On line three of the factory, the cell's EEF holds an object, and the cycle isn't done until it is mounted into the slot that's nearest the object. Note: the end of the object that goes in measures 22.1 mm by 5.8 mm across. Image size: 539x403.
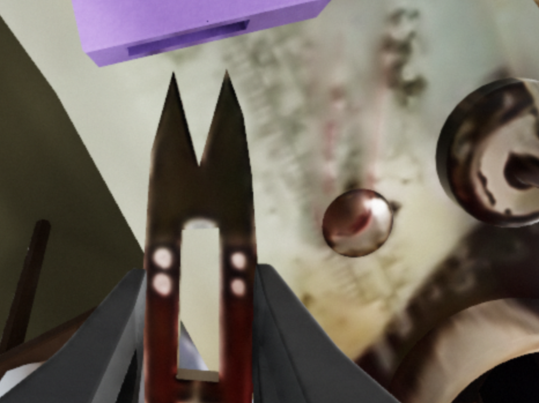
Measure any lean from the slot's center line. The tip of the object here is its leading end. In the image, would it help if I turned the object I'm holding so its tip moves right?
No
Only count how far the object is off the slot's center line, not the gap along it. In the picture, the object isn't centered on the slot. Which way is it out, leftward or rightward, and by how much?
Rightward, 1.0 mm
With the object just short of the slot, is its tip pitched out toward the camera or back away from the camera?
Back away from the camera
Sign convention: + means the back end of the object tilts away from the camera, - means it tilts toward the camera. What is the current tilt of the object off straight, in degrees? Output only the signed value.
-2
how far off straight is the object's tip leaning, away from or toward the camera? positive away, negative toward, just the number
+2°
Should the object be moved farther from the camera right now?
No
